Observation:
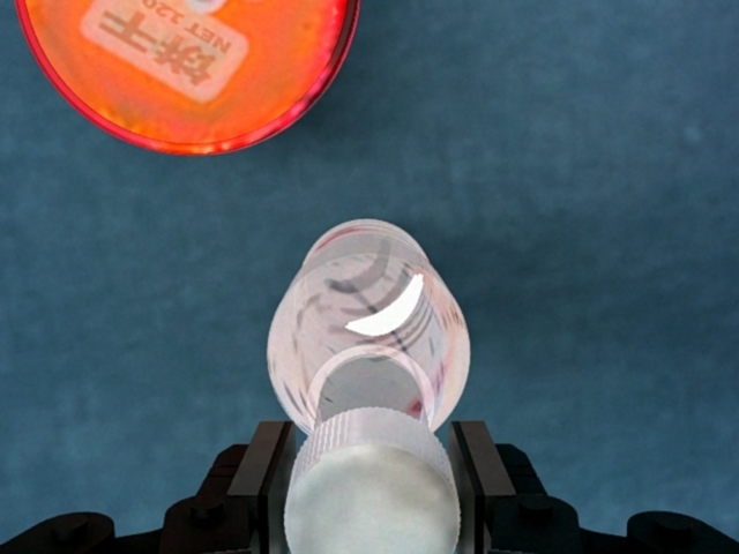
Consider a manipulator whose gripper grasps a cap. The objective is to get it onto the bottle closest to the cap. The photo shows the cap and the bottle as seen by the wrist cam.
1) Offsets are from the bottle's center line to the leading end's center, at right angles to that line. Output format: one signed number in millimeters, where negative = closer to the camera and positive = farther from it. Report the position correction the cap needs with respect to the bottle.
-4
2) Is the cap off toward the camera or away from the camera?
away from the camera
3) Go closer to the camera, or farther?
Closer.
